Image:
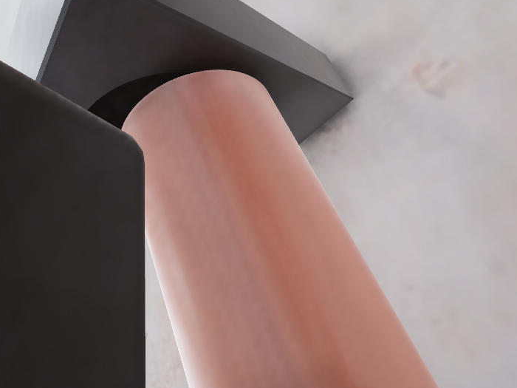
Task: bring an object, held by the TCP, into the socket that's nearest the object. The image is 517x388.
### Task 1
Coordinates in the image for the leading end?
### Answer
(201,131)
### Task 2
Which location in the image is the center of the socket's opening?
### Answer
(166,132)
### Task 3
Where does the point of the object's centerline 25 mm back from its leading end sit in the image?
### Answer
(225,185)
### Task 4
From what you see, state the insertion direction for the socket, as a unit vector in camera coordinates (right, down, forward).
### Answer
[-0.39, -0.85, 0.35]
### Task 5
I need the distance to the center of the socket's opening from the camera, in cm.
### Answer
13.2 cm
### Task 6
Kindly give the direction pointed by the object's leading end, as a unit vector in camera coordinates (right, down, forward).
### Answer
[-0.40, -0.82, 0.41]
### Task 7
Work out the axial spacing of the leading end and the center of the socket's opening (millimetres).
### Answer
7.2 mm
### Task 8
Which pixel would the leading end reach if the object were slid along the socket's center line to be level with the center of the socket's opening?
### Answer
(195,116)
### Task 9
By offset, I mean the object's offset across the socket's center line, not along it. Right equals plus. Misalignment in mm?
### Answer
12.5 mm
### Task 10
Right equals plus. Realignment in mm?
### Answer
-12.5 mm
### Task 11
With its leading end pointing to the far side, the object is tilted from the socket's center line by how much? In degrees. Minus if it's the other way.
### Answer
4
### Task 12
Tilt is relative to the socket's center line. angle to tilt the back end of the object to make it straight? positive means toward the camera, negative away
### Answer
-4°
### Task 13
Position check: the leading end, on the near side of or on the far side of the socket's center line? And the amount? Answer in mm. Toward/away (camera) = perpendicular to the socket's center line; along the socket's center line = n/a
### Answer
Near side, 4.1 mm
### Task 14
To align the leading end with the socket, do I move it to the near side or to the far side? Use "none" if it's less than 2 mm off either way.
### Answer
Far side
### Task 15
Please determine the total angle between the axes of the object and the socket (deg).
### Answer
4°
